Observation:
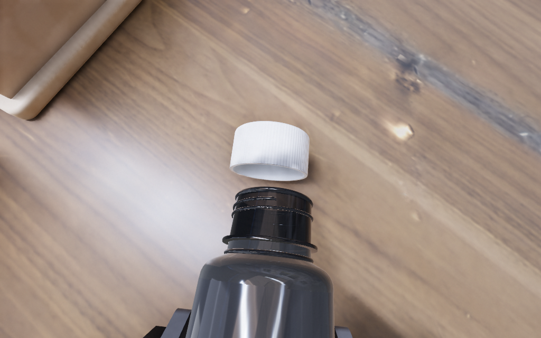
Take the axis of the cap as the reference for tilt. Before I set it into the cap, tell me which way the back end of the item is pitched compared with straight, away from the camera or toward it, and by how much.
Toward the camera by 14°
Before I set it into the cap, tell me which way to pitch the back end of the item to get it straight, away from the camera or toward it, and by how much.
Away from the camera by 14°
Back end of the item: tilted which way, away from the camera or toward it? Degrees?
Toward the camera, 14°
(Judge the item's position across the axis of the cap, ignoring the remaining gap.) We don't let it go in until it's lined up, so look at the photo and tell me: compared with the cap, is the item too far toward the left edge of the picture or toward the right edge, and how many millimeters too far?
Toward the right edge, 3.5 mm
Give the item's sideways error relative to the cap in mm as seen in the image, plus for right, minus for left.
+3.5 mm
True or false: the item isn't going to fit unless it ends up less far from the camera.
False
